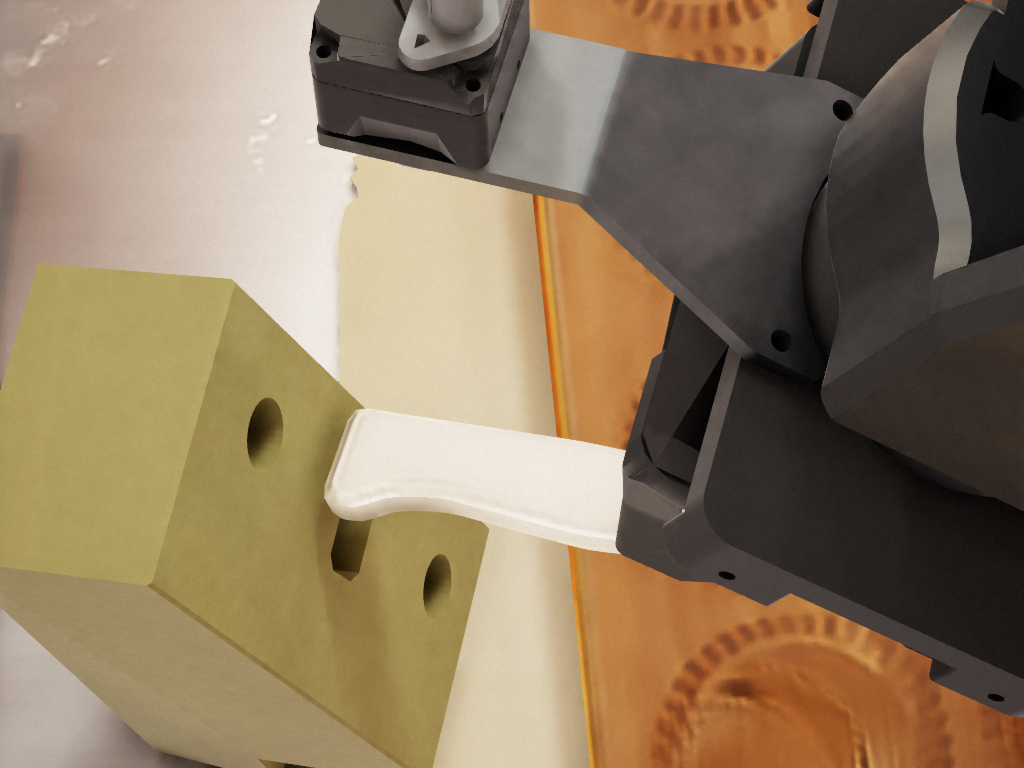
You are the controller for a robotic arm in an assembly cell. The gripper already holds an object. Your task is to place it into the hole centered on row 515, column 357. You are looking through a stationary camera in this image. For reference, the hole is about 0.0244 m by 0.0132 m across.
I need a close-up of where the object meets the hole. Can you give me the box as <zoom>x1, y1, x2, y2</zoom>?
<zoom>170, 80, 740, 650</zoom>
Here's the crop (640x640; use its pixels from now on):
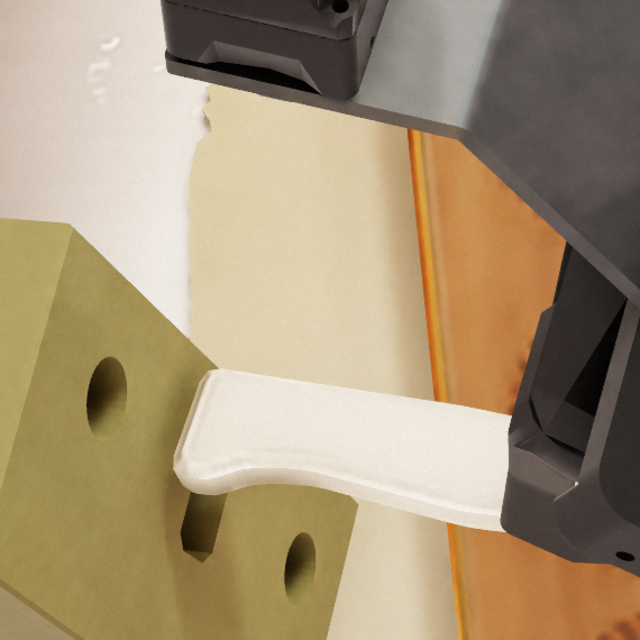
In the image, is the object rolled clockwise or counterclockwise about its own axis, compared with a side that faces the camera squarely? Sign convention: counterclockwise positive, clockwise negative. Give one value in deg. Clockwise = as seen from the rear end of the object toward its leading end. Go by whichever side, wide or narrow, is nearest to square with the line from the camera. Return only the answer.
-27
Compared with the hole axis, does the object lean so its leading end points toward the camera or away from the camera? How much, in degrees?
toward, 7 degrees
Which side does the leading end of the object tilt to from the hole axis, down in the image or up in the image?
up
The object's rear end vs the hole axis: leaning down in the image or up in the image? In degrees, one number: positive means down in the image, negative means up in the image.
4
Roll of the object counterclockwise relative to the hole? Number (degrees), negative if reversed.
-10
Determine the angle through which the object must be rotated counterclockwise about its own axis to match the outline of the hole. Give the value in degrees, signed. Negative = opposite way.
10
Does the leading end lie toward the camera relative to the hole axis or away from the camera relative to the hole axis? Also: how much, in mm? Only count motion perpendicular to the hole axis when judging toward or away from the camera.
toward, 13.2 mm
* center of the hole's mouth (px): (210, 489)
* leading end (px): (190, 427)
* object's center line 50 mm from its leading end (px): (484, 478)
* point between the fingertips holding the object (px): (552, 485)
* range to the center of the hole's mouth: 54.3 cm
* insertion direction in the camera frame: [-0.91, -0.08, 0.40]
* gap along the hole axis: 1.8 mm
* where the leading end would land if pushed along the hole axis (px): (181, 426)
